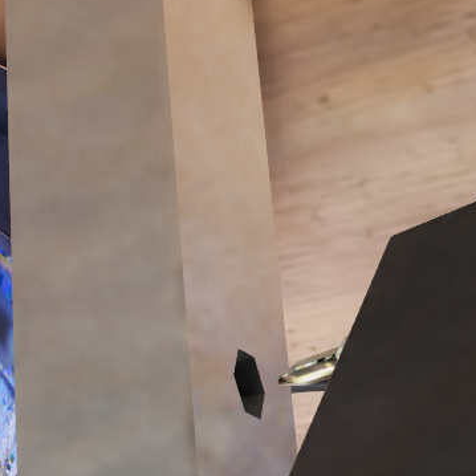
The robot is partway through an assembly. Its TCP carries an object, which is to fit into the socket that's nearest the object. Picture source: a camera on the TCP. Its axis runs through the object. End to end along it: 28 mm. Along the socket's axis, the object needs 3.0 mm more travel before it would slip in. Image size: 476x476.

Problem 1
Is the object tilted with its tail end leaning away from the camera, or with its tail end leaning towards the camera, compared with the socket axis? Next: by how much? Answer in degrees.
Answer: 19.6° towards

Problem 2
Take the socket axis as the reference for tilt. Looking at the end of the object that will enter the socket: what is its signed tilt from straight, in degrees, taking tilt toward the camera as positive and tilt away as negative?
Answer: -19.6°

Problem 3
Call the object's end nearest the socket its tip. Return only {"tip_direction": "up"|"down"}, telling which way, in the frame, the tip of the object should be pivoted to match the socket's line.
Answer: {"tip_direction": "up"}

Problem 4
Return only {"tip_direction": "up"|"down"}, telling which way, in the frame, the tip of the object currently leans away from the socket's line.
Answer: {"tip_direction": "down"}

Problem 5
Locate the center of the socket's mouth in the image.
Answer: (249,384)

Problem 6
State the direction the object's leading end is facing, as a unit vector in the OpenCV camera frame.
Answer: [-0.69, 0.28, 0.66]

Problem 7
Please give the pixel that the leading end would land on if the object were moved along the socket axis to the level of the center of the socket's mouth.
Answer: (253,387)

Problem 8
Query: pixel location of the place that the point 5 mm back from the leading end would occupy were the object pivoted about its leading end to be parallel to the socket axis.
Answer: (324,371)

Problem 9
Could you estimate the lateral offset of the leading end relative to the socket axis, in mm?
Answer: 1.1
